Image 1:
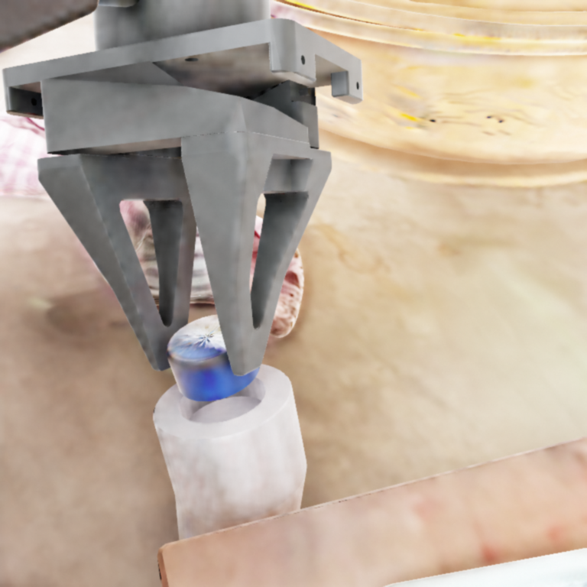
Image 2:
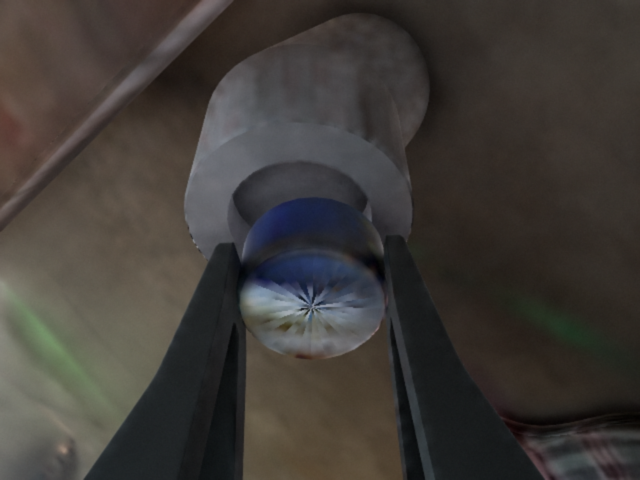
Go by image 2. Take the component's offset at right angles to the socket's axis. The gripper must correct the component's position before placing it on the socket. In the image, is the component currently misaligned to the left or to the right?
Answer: To the right
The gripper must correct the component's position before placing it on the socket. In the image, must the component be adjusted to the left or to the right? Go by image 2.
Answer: To the left
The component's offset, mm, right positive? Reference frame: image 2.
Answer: 3.2 mm
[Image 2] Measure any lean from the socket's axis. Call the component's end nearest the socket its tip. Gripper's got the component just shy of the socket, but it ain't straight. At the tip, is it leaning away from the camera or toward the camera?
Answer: Away
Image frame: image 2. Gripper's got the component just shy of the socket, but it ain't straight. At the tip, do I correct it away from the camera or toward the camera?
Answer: Toward
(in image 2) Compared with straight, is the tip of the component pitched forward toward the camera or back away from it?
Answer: The tip is pitched back away from the camera.
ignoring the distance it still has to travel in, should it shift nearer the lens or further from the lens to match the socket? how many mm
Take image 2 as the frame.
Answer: nearer the lens, 5.1 mm
